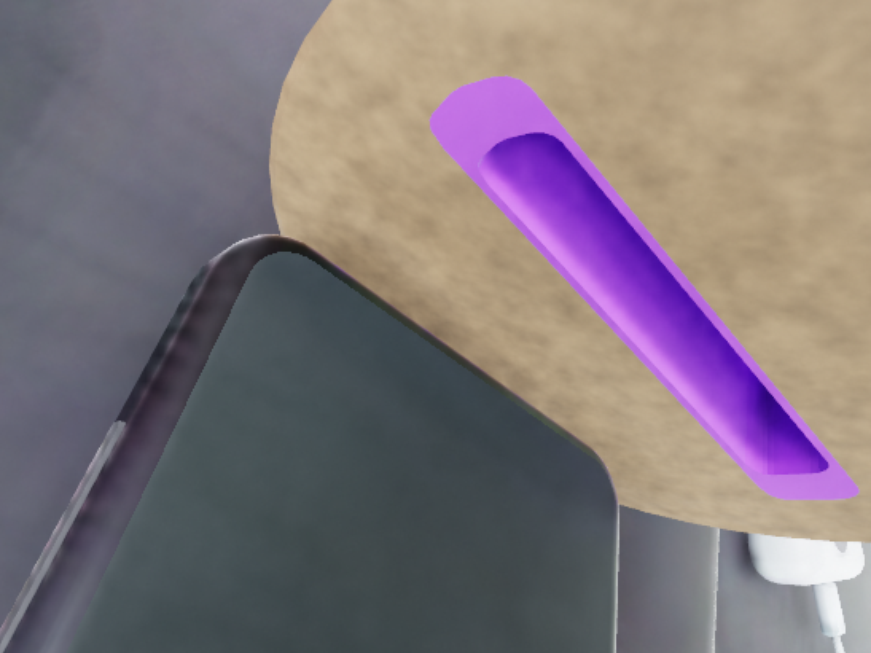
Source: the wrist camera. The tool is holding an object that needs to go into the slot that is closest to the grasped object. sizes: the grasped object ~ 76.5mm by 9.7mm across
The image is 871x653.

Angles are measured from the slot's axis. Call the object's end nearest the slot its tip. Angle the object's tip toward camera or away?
away

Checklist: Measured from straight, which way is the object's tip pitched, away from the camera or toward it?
The tip is pitched 3° toward the camera.

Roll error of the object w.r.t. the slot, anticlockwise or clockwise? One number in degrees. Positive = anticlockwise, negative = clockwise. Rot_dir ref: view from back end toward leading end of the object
0

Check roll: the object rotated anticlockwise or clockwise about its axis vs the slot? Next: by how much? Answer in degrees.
0°

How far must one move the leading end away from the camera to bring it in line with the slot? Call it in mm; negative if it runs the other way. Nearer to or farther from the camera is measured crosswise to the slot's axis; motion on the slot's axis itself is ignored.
-1.6

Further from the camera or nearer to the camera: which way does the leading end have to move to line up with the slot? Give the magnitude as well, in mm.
1.6 mm nearer
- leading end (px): (453, 362)
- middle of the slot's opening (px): (671, 333)
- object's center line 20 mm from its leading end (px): (423, 502)
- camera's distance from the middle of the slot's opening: 10.0 cm

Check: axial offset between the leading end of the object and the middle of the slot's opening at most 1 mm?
no
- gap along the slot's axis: 14.1 mm
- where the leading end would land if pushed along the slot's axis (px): (480, 289)
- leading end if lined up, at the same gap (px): (660, 418)
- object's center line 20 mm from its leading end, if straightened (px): (402, 493)
